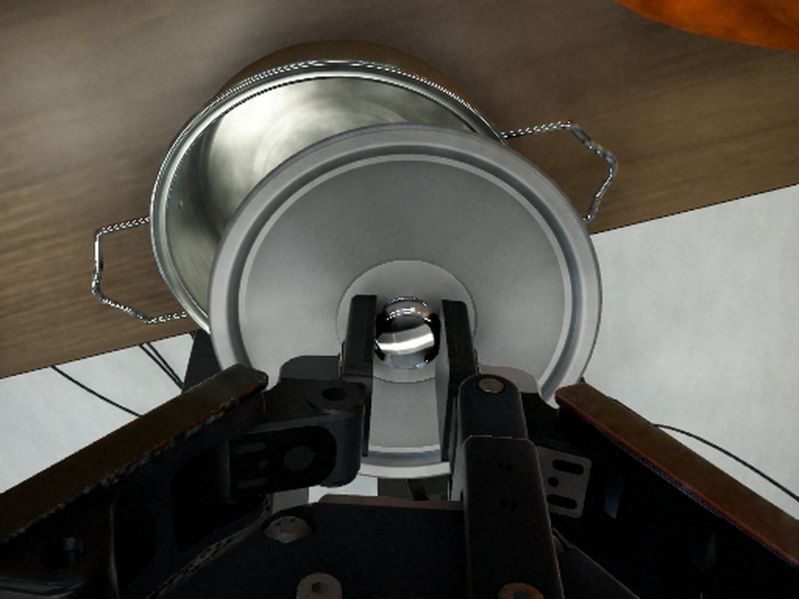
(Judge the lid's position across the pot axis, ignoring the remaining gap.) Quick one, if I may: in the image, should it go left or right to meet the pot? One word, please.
left
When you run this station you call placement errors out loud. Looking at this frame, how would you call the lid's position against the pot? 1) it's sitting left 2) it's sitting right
2
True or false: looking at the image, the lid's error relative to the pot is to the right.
True
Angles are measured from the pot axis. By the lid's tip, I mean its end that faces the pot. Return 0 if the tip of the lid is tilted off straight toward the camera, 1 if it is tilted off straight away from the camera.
1
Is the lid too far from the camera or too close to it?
Too far from the camera, by 8 mm.
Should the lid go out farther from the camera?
No
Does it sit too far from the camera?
Yes.
